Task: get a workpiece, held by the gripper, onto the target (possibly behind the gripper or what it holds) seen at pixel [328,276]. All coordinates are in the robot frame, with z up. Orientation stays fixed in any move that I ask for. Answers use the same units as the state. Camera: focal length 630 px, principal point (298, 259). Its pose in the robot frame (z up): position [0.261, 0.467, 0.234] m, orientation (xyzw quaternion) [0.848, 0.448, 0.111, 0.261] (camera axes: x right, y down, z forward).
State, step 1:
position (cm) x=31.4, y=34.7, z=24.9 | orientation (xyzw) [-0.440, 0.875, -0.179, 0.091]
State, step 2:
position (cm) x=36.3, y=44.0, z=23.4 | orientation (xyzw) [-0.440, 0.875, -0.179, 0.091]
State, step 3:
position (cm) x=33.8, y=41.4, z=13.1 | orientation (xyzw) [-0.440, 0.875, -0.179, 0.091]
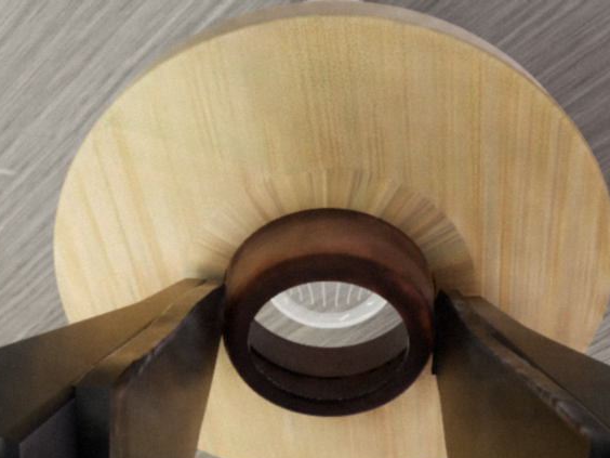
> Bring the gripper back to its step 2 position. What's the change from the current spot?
x=2.5, y=2.6, z=10.3

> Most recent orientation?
[-0.440, 0.875, -0.179, 0.091]

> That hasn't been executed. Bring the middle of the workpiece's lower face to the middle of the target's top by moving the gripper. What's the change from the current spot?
x=0.3, y=-0.2, z=-0.2
